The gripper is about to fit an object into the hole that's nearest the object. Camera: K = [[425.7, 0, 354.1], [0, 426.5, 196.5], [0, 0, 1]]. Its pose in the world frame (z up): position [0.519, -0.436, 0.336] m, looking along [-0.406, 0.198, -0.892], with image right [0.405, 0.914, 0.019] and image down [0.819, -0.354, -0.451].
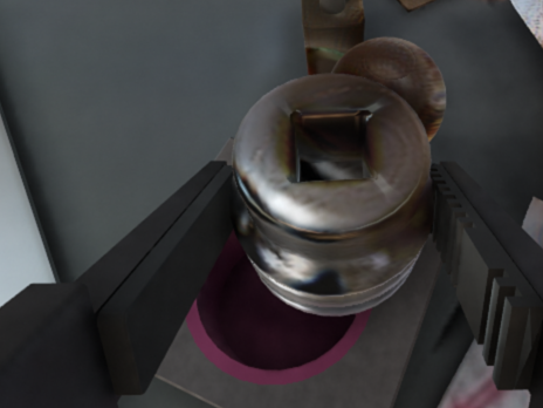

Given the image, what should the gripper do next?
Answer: Move the object 16.7 mm to the left and 5.0 mm nearer to the camera. Then push it straight in.
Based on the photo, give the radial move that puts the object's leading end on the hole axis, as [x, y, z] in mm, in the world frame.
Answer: [2.7, -17.2, 0.0]
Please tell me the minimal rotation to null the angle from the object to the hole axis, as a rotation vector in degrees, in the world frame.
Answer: [1, 0, 0]
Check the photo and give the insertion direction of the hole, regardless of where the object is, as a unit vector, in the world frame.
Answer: [0.00, 0.00, -1.00]
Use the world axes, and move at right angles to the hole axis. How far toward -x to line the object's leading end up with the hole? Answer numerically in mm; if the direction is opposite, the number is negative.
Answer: -2.7
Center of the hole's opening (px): (280, 281)
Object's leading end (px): (334, 230)
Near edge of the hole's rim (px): (298, 366)
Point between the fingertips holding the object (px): (334, 188)
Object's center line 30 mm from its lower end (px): (332, 168)
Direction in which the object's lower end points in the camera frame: [-0.03, 0.46, 0.89]
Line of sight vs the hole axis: 18°
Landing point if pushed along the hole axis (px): (335, 248)
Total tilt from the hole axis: 1°
